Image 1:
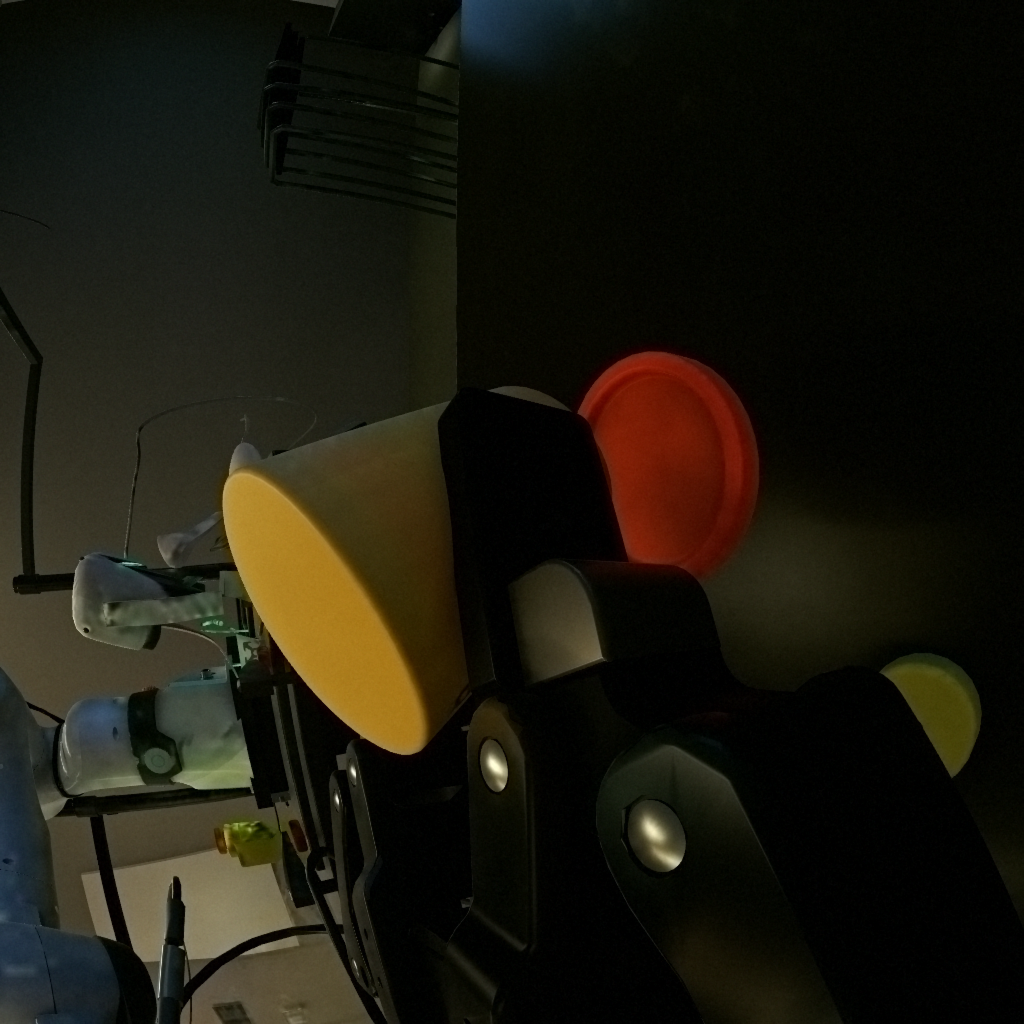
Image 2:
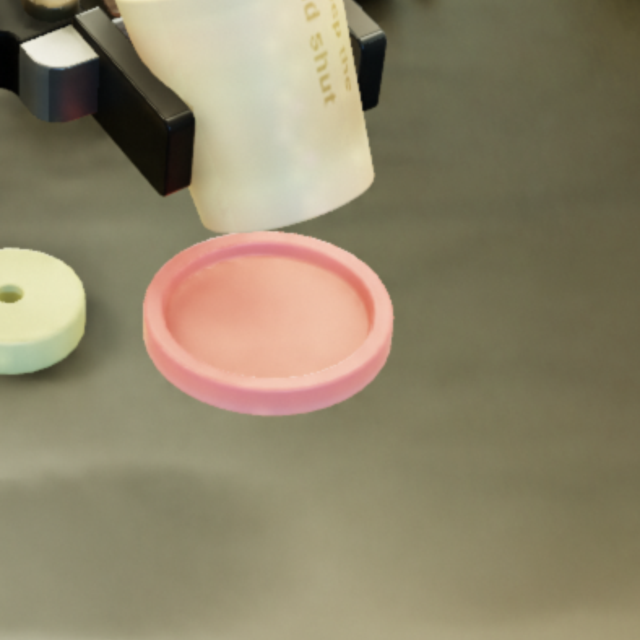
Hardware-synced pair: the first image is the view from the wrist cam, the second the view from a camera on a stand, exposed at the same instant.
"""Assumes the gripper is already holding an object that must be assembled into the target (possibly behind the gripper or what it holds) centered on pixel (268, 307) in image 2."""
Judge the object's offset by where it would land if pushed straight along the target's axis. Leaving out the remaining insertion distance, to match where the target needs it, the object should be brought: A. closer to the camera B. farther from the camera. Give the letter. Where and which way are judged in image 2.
A
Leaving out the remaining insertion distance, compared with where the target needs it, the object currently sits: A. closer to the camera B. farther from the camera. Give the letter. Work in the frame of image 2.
B
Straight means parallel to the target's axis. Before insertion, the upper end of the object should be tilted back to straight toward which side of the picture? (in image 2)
Right
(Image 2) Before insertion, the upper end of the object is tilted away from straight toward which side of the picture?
Left
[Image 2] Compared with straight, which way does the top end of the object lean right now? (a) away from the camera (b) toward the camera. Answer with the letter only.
a
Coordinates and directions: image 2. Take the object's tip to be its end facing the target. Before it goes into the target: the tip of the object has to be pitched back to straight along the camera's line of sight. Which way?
Away from the lens
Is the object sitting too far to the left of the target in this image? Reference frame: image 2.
No
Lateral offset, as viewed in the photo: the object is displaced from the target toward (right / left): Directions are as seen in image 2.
Right
